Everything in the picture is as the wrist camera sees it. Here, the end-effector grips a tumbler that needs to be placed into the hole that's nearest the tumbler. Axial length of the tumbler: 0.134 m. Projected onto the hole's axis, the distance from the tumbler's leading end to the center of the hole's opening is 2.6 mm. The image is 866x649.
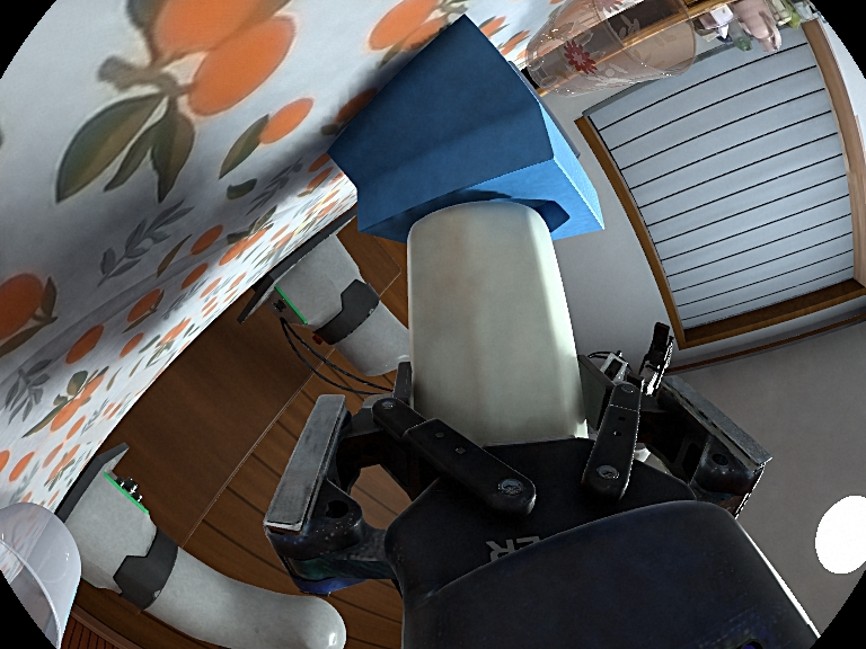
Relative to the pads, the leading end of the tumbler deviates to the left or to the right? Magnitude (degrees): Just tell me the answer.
4° left
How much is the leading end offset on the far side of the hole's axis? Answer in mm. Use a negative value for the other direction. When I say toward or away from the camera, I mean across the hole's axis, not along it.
-12.9
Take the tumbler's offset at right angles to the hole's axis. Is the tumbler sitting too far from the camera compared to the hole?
No
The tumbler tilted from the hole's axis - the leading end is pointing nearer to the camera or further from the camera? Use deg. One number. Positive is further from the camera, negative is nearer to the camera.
0
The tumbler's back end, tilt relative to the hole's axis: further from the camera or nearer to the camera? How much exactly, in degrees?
0°
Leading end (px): (474, 226)
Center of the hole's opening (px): (501, 226)
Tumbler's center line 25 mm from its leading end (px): (481, 275)
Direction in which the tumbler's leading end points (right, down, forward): [-0.10, -0.99, 0.07]
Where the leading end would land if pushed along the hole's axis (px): (474, 221)
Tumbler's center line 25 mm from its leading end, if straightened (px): (481, 275)
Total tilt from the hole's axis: 1°
